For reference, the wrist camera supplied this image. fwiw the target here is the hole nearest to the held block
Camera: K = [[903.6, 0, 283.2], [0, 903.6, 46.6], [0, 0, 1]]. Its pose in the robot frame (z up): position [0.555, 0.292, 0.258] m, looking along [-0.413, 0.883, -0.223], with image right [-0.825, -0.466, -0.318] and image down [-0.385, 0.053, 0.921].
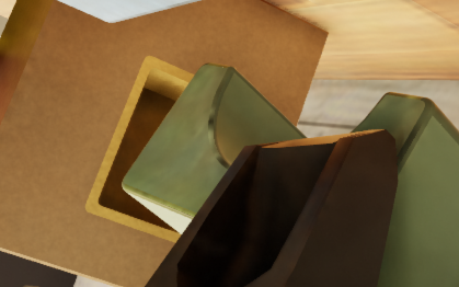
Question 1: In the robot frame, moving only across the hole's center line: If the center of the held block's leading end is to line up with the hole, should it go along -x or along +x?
-x

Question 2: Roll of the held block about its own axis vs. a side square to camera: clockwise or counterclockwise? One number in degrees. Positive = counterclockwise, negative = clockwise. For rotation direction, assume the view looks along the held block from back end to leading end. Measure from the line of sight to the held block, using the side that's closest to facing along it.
-19

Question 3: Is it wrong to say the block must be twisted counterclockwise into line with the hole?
No

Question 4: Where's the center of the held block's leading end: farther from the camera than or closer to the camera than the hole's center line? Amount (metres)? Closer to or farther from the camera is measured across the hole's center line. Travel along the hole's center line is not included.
0.0070 m closer

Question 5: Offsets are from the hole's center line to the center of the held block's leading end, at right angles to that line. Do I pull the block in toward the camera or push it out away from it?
Push it out away from the camera, 7.0 mm.

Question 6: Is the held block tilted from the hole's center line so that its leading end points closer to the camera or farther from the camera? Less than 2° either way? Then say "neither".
Closer

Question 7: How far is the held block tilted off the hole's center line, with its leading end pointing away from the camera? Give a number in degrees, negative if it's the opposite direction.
-12

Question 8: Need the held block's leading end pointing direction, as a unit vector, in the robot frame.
[0.22, 0.97, -0.04]

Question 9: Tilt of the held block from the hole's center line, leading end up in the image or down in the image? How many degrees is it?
5° up

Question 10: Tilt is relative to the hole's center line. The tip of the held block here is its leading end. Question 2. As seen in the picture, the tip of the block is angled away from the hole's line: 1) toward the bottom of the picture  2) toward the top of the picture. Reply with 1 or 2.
2

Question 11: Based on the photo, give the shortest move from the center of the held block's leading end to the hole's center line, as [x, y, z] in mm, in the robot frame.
[-6.8, 0.0, -1.5]
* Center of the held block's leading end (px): x=210, y=163
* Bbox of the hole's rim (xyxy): [96, 65, 271, 250]
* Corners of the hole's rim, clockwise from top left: x=150, y=65, x=271, y=119, x=225, y=250, x=96, y=204
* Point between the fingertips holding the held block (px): x=398, y=213
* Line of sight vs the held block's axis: 36°
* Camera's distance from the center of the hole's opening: 20.8 cm
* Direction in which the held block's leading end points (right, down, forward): [-0.62, -0.07, 0.78]
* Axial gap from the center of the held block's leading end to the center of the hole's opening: 0.0286 m
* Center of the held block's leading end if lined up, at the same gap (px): x=242, y=167
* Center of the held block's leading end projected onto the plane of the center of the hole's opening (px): x=159, y=155
